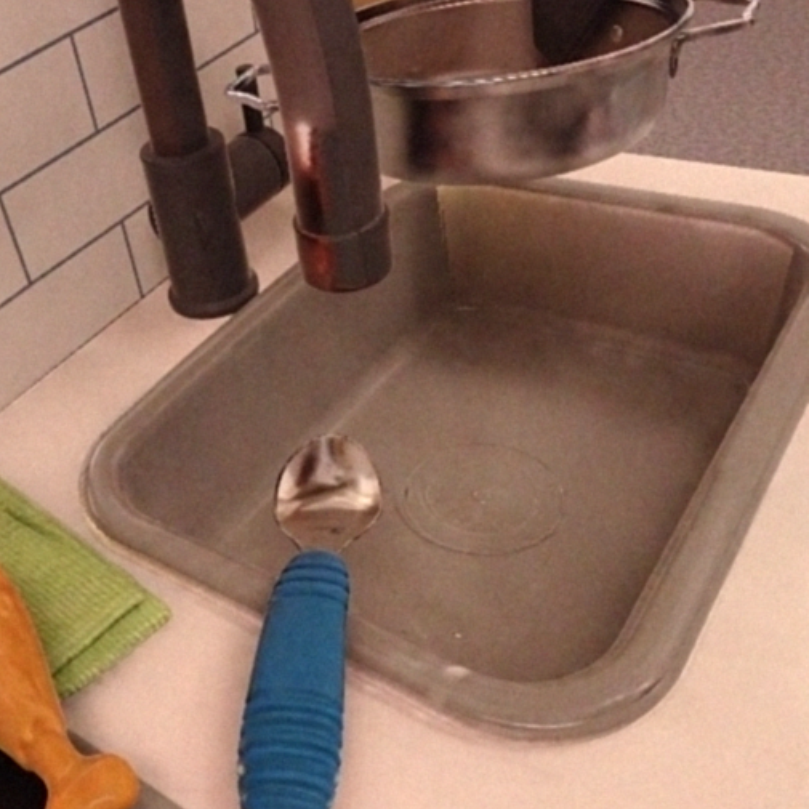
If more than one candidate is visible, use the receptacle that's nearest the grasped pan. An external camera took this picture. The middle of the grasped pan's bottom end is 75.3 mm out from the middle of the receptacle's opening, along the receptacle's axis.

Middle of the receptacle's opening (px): (473,351)
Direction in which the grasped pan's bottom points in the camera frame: [0.18, 0.85, 0.50]
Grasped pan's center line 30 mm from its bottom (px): (488,26)
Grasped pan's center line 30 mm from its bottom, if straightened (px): (488,28)
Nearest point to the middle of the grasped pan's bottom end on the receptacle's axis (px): (463,143)
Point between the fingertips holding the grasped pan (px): (554,55)
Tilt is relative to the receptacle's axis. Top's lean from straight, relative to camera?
5° away from the camera.
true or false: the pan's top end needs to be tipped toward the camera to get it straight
true
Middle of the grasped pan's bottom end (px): (491,130)
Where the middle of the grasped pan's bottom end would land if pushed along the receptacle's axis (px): (497,338)
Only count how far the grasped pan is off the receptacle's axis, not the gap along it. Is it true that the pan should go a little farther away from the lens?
No
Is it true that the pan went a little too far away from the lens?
Yes
